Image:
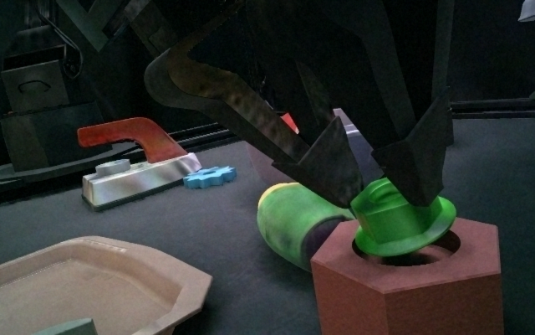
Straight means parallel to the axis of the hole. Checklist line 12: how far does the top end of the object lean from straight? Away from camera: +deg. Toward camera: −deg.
-8°
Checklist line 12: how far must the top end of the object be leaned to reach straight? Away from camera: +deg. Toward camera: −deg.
8°
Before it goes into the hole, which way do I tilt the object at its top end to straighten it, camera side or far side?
Far side
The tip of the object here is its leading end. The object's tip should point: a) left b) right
a
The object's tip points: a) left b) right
b
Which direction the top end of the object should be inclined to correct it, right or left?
It should be inclined to the right.
